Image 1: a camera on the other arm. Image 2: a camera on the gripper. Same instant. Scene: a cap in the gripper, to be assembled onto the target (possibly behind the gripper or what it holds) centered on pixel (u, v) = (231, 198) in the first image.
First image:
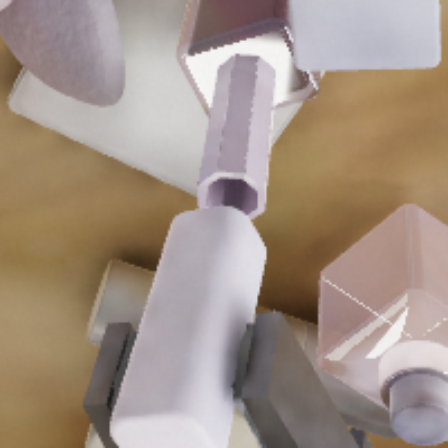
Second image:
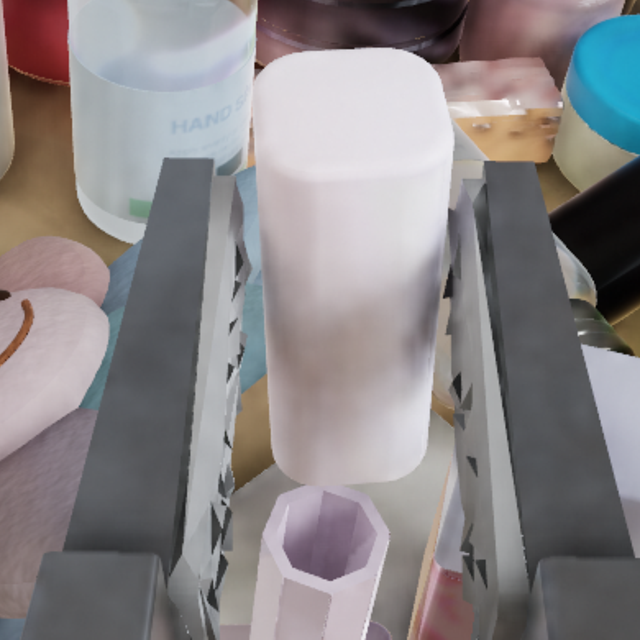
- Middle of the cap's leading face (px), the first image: (219, 238)
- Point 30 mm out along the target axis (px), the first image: (215, 316)
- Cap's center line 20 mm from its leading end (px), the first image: (196, 326)
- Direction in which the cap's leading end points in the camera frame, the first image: [0.21, -0.52, 0.83]
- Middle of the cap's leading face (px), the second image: (346, 420)
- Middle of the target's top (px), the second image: (326, 534)
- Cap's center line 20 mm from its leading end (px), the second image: (348, 294)
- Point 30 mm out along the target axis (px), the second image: (357, 362)
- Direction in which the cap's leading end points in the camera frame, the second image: [0.00, 0.74, 0.68]
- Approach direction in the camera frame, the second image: [-0.10, 0.74, 0.66]
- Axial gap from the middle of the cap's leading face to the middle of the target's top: 0.015 m
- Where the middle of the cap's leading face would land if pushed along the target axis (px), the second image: (331, 502)
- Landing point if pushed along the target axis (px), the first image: (227, 182)

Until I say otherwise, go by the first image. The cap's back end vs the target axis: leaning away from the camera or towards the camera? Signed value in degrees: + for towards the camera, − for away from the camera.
-3.3

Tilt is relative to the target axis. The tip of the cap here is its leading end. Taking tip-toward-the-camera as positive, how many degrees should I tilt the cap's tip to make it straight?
-3.3 degrees

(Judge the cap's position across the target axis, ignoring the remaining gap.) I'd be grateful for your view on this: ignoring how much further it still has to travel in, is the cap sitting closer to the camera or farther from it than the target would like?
closer

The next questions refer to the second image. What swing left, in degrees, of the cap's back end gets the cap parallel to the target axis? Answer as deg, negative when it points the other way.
-5.6

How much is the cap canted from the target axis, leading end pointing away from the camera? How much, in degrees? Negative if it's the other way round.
1.8

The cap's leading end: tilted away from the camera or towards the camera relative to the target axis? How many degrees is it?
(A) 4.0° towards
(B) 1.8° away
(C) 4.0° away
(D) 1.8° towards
B
